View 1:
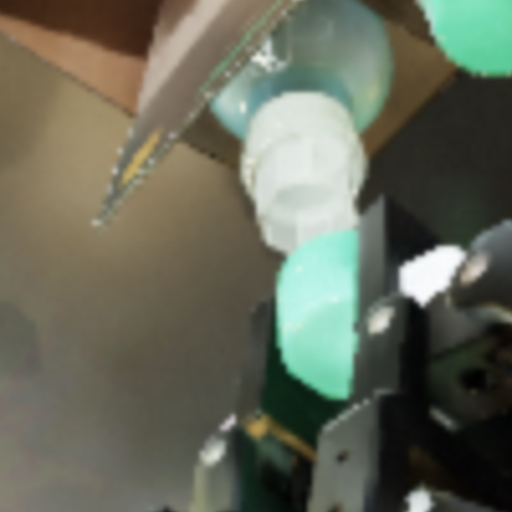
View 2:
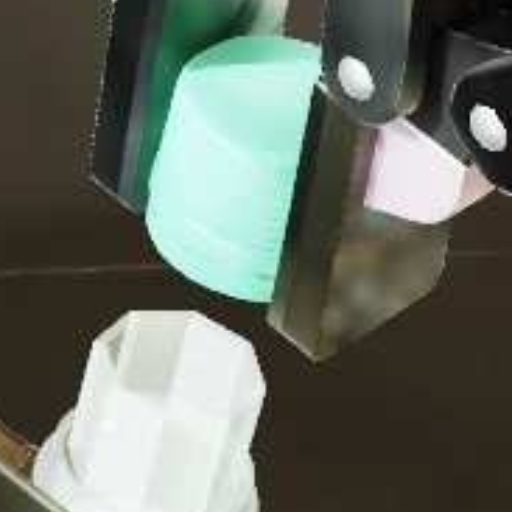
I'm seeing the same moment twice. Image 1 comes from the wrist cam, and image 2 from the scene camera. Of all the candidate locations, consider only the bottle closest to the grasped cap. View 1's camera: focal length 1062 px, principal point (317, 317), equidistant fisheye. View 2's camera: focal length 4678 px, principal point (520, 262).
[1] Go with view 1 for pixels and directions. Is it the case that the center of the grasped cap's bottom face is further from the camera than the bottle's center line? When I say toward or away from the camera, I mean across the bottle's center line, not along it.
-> Yes

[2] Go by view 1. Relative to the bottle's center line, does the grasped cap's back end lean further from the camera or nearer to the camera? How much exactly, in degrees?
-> 0 degrees

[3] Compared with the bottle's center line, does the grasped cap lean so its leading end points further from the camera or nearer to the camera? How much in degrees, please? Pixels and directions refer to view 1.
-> 0 degrees

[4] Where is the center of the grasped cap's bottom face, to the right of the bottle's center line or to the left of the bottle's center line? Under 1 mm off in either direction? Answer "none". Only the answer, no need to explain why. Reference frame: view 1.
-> Right
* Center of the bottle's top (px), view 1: (306, 217)
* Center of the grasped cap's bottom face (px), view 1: (343, 283)
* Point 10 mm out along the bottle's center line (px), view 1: (308, 246)
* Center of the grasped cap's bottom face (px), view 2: (252, 234)
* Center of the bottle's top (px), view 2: (179, 364)
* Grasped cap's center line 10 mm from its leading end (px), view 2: (270, 165)
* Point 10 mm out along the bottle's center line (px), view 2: (197, 298)
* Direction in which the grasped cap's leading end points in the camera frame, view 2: [-0.23, 0.77, 0.59]
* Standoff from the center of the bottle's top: 16 mm
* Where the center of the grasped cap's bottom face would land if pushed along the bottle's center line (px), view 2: (224, 337)
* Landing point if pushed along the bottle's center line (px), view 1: (338, 237)

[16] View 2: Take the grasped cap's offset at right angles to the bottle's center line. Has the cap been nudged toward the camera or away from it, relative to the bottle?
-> Away from it
